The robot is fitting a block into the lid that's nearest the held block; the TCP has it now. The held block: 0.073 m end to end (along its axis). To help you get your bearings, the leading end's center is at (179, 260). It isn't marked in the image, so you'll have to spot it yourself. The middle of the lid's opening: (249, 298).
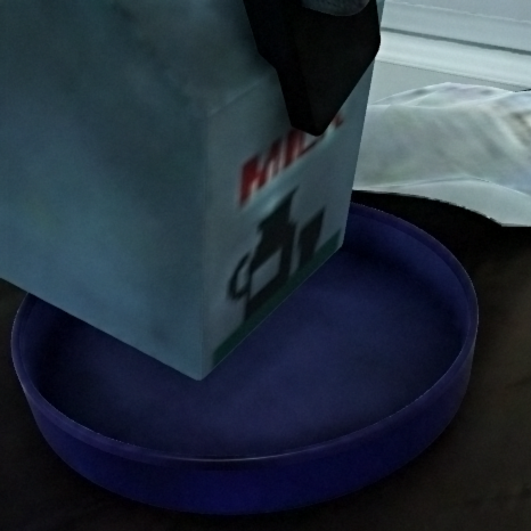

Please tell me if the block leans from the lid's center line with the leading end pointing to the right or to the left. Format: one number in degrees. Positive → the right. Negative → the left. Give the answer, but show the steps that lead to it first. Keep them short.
Leading end at (179, 260)
50 mm back along its center line: (169, 21)
If it were straight, that would be at (138, 4)
The difference has a component of 29.6 px to the right
At about 6.19 px/mm, that's 29.6 / 6.19 = 4.8 mm
Its upper end leans asin(4.8 / 50) = 6° that way, so its leading end points to the left
=> -6
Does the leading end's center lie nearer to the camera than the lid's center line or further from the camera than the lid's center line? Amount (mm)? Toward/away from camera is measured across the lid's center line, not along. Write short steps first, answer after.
Leading end at (179, 260), lid at (249, 298)
Gap along the axis ≈ 7.0 mm
Pushed straight in, it lands at (184, 289)
Its miss has a component of 17.0 px further from the camera
Scale that way ≈ 2.65 px/mm
Offset = 17.0 / 2.65 = 6.4 mm
=> Further, 6.4 mm
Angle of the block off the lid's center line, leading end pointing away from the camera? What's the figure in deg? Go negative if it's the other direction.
9
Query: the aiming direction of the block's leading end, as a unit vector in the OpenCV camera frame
[-0.12, 0.69, 0.71]
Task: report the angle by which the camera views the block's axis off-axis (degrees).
51°
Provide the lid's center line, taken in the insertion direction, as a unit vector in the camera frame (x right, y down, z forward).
[0.00, 0.78, 0.62]
